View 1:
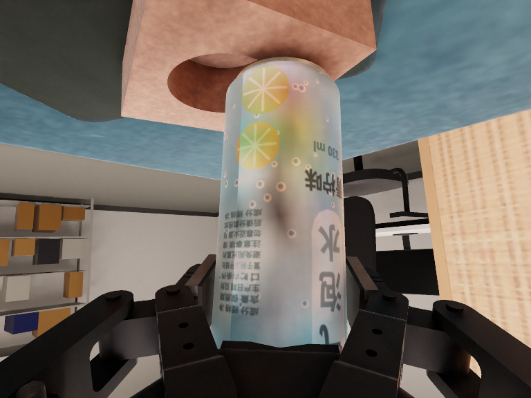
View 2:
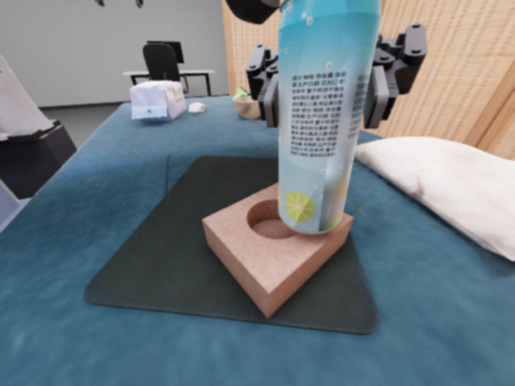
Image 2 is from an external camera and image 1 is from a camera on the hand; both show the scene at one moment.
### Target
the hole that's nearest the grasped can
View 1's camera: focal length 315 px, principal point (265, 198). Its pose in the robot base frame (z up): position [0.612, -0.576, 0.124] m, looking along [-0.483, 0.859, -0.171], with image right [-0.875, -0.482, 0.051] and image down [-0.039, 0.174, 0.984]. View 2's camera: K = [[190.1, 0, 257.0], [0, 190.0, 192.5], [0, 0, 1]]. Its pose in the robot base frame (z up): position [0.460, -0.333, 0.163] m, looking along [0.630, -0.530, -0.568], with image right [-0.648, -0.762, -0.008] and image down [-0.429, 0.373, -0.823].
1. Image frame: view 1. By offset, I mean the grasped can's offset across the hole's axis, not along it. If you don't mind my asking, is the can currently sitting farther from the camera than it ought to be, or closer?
closer
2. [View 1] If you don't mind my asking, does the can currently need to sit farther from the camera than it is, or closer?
farther
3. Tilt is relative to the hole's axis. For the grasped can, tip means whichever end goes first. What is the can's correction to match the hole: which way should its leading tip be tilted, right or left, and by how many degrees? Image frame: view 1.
Left, 4.9 degrees
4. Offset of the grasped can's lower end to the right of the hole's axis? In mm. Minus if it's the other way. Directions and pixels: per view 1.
29
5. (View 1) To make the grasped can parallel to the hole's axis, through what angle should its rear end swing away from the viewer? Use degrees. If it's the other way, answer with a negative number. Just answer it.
3.6
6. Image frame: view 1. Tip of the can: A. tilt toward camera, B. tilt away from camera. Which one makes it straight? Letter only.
A
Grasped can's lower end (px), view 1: (282, 88)
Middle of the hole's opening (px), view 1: (224, 88)
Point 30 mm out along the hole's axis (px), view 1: (226, 143)
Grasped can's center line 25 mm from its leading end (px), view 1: (281, 134)
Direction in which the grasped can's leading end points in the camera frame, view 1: [0.03, -0.97, 0.23]
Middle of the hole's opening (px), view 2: (276, 216)
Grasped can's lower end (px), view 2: (308, 217)
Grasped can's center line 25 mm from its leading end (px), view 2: (310, 194)
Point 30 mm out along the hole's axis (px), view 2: (277, 191)
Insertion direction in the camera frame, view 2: [0.01, 0.82, 0.57]
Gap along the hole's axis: 4 mm
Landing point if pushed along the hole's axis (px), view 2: (307, 220)
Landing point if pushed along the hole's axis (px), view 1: (281, 80)
